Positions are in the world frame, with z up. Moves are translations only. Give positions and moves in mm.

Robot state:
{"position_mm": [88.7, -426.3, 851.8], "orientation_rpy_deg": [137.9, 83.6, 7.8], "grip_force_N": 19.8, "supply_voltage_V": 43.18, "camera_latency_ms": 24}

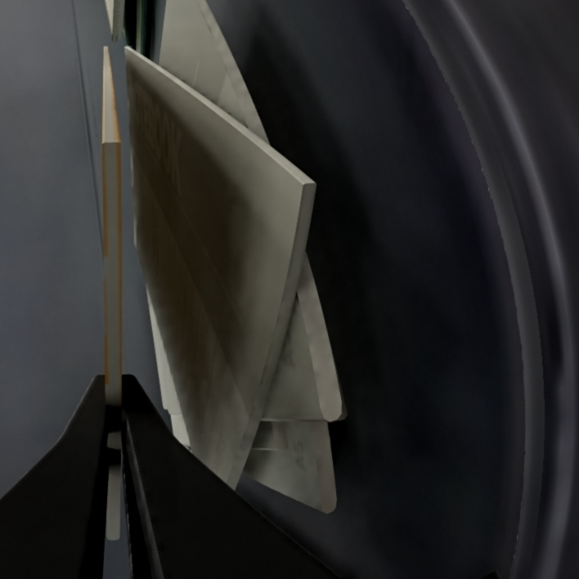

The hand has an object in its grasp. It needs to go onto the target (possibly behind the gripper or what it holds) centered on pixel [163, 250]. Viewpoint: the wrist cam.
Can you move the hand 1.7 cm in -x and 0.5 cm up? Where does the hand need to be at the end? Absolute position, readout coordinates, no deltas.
[71.7, -426.3, 856.8]
